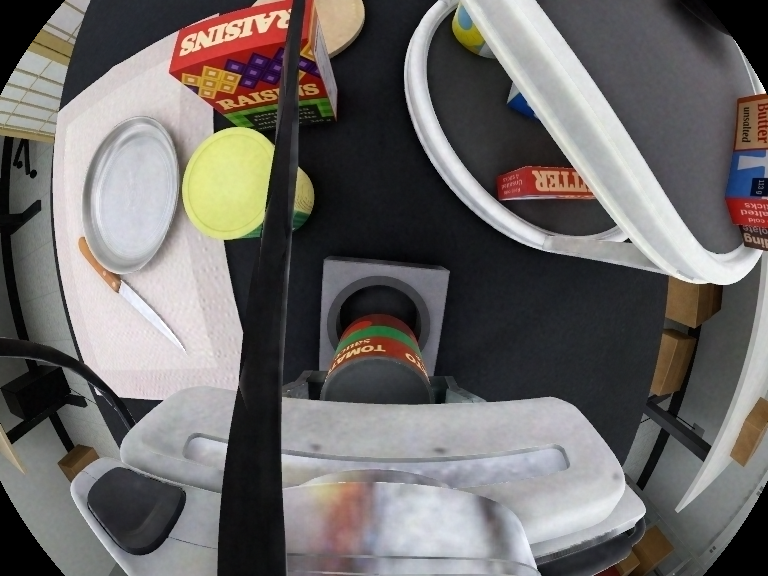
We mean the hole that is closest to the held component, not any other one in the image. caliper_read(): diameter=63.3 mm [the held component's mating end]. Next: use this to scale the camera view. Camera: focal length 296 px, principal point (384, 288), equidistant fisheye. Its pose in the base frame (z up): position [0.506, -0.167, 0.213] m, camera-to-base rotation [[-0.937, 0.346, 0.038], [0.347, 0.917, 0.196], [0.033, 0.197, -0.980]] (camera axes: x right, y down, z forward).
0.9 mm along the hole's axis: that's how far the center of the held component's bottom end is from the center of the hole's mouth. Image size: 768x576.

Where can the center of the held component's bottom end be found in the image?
(378, 351)
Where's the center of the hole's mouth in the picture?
(378, 327)
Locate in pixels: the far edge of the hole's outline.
(380, 365)
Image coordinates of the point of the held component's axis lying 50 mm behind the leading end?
(377, 382)
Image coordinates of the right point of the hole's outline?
(421, 325)
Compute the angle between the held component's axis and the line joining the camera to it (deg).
23°
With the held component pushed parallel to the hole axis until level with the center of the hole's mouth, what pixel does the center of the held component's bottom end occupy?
(378, 351)
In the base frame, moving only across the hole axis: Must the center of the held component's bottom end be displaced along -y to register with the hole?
Yes
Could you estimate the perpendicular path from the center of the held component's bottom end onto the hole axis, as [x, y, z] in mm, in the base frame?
[-7.5, -19.0, 0.0]
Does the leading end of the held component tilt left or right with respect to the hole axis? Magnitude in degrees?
Right, 1°
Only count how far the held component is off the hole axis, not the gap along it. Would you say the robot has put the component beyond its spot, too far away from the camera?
Yes
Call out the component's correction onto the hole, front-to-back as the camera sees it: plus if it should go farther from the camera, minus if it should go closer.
-20.4 mm
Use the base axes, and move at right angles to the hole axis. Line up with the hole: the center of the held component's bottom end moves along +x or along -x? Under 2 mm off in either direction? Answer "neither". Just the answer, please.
-x
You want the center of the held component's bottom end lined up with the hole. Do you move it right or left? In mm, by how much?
Right, 1.2 mm
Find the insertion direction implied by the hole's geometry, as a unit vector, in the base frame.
[0.00, 0.00, -1.00]
